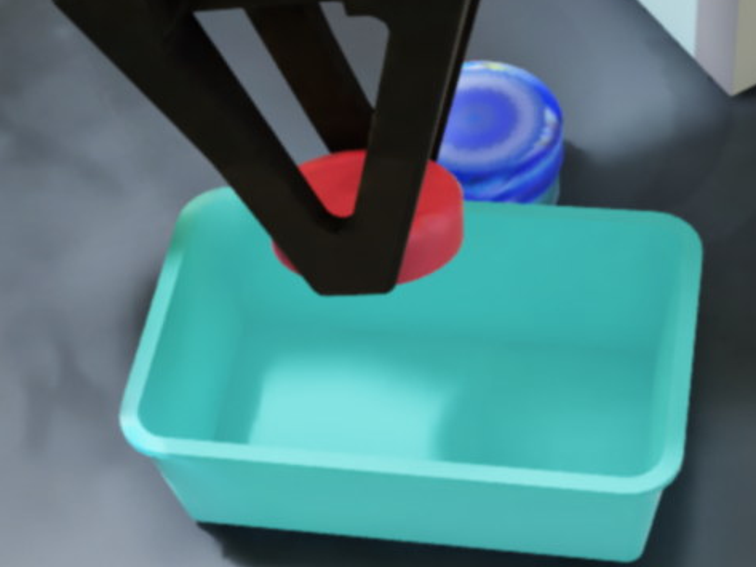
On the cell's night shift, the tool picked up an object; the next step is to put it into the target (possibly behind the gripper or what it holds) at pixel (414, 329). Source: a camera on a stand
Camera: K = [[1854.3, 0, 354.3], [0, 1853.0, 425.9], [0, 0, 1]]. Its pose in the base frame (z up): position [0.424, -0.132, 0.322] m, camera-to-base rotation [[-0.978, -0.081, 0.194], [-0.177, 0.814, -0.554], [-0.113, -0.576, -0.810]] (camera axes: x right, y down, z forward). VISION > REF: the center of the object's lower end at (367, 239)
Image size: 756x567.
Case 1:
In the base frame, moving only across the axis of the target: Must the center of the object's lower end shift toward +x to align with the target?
no
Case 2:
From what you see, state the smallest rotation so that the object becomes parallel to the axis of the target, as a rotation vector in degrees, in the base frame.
[-19, 1, 0]
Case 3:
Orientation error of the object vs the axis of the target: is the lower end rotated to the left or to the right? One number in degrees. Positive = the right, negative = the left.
-6
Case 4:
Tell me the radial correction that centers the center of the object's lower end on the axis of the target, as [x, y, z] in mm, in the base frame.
[-6.3, -0.4, 0.0]
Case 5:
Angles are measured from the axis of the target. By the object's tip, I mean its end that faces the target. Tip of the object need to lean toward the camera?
No
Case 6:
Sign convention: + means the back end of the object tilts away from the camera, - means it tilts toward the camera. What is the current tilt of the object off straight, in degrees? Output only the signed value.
+18
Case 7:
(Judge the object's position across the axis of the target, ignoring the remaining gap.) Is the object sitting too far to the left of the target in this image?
Yes
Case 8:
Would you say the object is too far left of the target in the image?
Yes
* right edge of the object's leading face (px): (463, 232)
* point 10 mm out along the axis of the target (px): (409, 297)
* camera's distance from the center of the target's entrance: 36.4 cm
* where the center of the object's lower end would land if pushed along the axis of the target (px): (382, 328)
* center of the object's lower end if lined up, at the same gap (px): (401, 239)
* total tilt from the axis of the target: 19 deg
